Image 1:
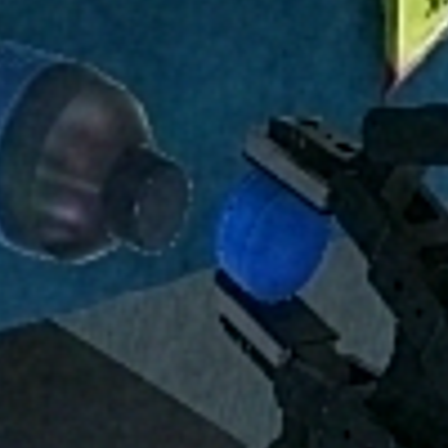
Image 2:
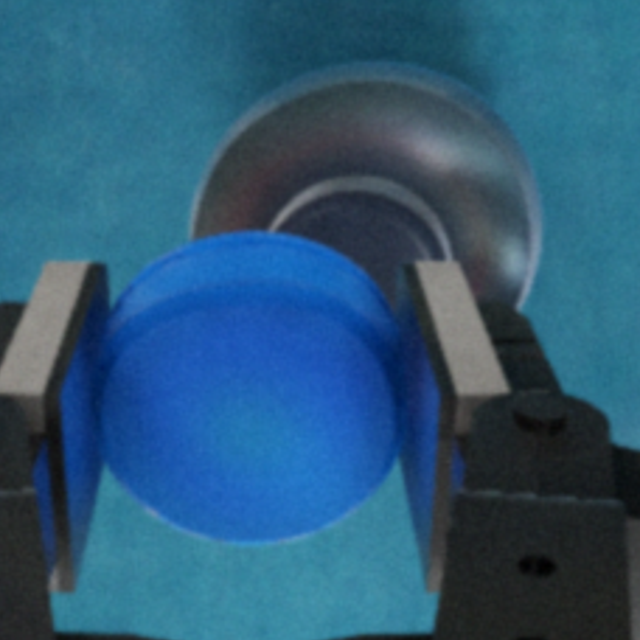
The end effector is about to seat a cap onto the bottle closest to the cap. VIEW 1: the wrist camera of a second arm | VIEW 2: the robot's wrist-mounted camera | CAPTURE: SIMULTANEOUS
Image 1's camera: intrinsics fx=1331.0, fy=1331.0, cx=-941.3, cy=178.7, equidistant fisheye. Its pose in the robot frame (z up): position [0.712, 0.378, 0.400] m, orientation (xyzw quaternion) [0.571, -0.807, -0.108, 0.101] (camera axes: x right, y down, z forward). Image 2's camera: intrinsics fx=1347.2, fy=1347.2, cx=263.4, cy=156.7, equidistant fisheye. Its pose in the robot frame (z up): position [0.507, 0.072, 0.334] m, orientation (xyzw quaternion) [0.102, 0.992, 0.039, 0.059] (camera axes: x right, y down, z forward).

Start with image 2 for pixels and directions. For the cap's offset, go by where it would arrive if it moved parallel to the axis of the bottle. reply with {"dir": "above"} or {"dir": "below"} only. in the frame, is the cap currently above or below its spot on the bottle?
{"dir": "below"}
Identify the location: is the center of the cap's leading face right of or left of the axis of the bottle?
Left
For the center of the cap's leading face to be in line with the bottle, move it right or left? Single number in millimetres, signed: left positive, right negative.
-10
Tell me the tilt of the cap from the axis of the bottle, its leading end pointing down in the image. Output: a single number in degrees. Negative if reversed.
-13
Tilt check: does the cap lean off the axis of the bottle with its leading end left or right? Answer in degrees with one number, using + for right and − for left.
-7
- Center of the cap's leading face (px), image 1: (262, 220)
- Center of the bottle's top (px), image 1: (164, 208)
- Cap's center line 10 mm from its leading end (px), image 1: (282, 237)
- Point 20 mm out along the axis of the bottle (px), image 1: (212, 231)
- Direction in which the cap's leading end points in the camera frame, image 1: [0.17, -0.42, 0.89]
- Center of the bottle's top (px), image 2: (352, 287)
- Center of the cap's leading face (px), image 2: (251, 361)
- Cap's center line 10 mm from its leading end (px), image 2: (251, 402)
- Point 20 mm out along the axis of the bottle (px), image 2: (344, 316)
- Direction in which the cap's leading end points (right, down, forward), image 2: [-0.01, -0.31, 0.95]
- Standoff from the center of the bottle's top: 39 mm
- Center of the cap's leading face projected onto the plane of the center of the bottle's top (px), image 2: (283, 296)
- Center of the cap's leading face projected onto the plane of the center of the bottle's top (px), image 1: (165, 176)
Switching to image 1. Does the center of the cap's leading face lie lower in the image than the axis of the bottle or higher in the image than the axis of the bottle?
Higher
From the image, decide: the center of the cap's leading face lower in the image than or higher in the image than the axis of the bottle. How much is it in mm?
Higher, 9 mm
